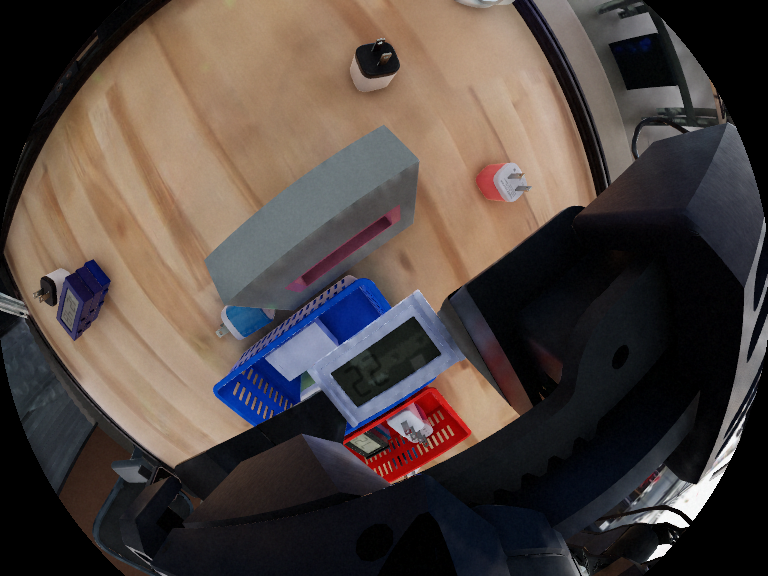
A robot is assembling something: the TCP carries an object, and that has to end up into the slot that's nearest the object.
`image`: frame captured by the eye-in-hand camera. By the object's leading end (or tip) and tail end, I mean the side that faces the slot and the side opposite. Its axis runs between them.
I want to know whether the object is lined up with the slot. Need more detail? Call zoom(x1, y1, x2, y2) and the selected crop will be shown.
zoom(130, 80, 560, 510)
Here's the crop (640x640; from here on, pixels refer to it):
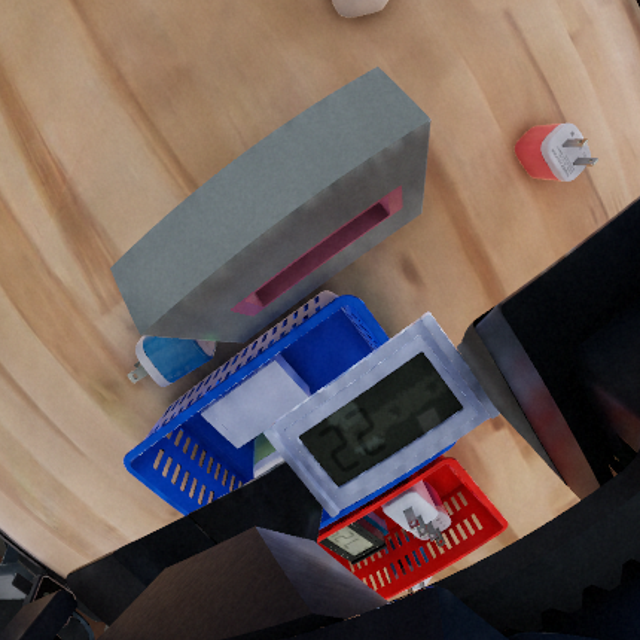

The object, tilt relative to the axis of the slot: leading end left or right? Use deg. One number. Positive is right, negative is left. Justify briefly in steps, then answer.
Leading end at (345, 372)
30 mm back along its center line: (407, 453)
If it were straight, that would be at (406, 457)
The difference has a component of 1.8 px right
At about 3.46 px/mm, that's 1.8 / 3.46 = 0.5 mm
Its tail end leans asin(0.5 / 30) = 1° that way, so its leading end points left
Answer: -1

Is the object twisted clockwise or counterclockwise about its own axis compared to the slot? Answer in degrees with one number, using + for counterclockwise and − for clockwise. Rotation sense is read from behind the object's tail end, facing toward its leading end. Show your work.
Across its leading end, its midline runs from (271, 424) to (429, 311)
Matched to the slot, that would run from (267, 428) to (428, 311)
So it's rolled about 7° counterclockwise
Answer: 7

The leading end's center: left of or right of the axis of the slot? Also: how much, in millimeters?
left, 15.4 mm

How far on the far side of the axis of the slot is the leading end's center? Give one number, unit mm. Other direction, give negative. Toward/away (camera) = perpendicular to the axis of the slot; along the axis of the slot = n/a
-29.5

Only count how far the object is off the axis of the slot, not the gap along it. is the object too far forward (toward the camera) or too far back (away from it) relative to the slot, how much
too far forward, 29.5 mm

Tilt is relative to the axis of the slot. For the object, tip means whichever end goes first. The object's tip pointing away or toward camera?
toward

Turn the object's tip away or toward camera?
away

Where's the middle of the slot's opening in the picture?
(320, 254)

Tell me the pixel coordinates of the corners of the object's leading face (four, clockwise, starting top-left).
(261, 432), (279, 417), (428, 310), (429, 313)

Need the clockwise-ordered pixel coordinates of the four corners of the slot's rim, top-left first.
(244, 300), (387, 196), (390, 214), (263, 307)

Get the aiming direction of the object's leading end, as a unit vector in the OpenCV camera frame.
[-0.59, -0.81, 0.03]

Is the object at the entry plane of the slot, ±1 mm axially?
no

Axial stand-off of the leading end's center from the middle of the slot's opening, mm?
42.6 mm

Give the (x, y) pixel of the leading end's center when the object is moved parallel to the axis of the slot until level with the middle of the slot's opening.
(265, 255)
